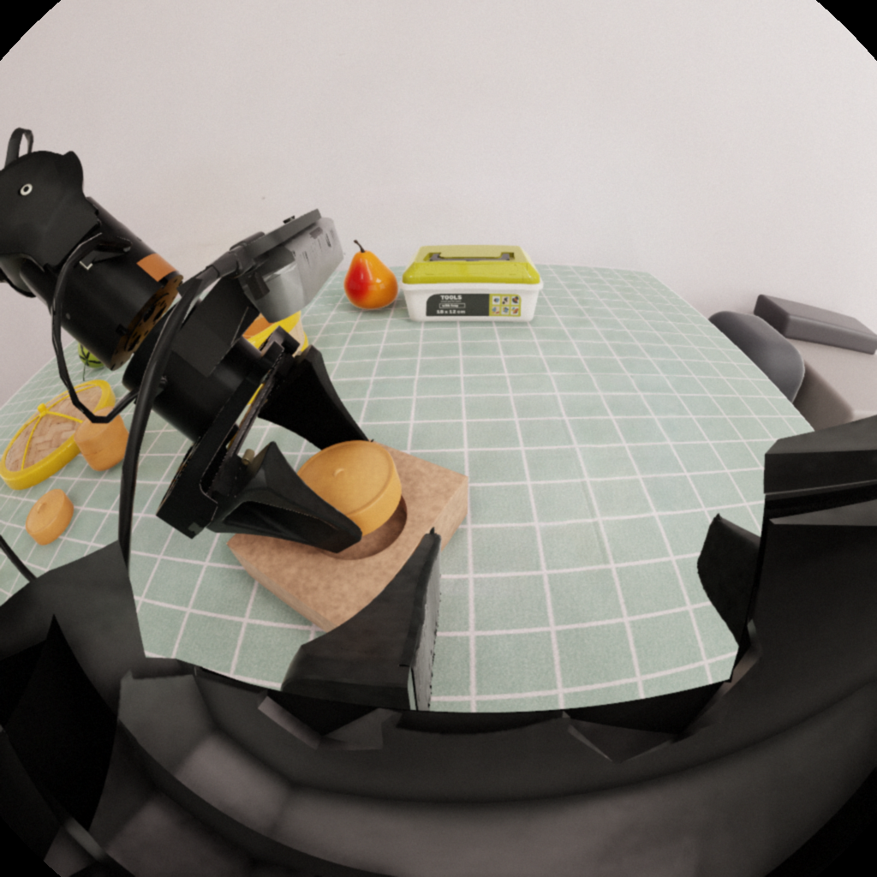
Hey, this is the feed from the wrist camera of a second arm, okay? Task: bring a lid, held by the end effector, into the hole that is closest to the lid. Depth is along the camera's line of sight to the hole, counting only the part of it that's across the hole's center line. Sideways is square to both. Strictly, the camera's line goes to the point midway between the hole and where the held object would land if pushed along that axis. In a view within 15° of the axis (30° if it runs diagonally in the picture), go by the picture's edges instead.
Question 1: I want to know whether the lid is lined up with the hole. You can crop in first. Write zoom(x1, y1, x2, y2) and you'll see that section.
zoom(250, 420, 430, 600)
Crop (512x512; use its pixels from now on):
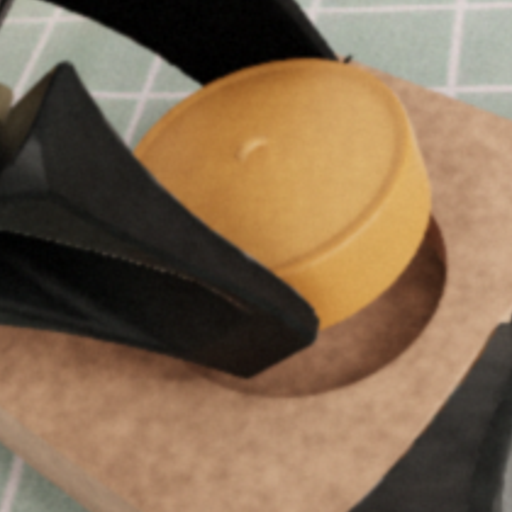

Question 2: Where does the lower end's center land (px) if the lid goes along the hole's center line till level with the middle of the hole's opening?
x=296, y=257

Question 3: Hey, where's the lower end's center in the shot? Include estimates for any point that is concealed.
x=285, y=221

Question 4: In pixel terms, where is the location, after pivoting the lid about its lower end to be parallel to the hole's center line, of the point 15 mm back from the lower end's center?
x=270, y=171

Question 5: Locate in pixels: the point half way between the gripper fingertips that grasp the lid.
x=304, y=212

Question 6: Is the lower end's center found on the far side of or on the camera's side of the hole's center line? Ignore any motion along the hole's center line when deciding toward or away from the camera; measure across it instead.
far side

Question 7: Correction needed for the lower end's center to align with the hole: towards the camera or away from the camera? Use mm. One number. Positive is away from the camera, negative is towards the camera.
-4.2

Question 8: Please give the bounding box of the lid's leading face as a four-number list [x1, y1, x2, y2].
[148, 116, 430, 344]

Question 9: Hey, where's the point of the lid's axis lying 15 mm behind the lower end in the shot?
x=262, y=171

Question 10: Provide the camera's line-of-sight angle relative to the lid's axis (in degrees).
46

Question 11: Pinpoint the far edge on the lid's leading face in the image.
x=258, y=129

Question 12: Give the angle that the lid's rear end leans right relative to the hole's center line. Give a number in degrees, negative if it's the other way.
-6

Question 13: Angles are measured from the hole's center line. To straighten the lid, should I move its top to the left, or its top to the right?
Top to the right

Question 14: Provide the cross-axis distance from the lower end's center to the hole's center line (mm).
4.2
